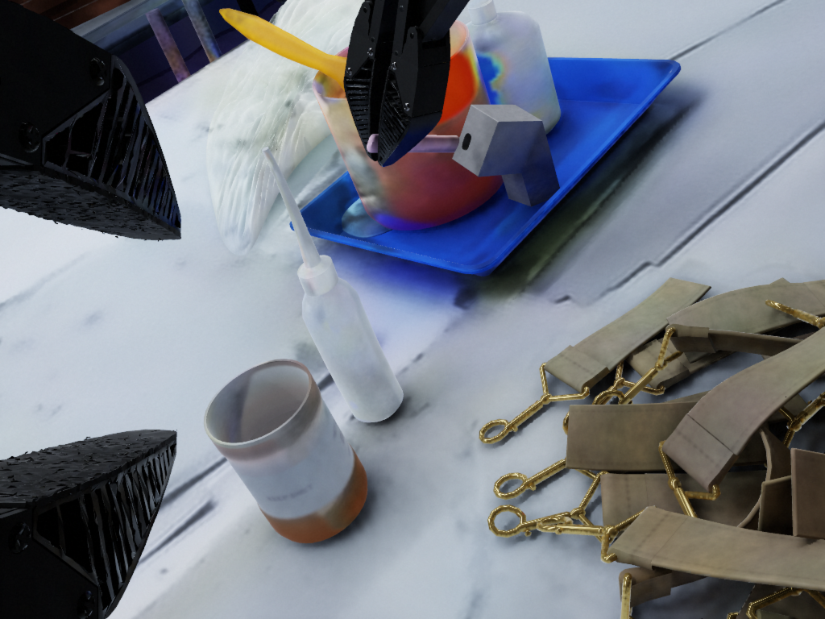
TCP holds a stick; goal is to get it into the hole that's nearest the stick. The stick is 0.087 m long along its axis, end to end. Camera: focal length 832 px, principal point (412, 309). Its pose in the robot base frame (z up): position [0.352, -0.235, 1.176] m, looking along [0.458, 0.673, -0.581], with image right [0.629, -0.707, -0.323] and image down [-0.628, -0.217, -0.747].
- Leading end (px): (456, 144)
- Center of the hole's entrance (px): (466, 141)
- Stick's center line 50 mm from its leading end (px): (408, 143)
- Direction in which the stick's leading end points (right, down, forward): [0.67, -0.14, 0.73]
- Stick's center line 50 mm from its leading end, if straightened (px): (406, 146)
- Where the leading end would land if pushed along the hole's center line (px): (469, 143)
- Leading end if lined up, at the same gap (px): (453, 142)
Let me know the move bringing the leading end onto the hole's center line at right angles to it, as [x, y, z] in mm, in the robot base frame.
[0.5, 3.2, 0.8]
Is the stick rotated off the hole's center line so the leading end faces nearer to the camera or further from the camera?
Further
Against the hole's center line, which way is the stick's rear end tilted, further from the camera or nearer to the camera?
Nearer
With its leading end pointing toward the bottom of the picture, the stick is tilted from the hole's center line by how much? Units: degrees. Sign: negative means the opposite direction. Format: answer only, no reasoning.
2
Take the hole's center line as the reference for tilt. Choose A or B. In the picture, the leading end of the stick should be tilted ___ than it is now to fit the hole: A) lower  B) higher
B
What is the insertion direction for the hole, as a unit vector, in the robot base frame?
[0.86, 0.00, -0.50]
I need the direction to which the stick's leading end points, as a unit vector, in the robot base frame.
[0.84, 0.05, -0.54]
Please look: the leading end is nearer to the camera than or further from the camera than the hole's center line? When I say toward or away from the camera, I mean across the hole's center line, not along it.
Nearer
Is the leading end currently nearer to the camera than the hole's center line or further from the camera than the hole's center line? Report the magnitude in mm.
Nearer, 3 mm
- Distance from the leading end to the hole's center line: 3 mm
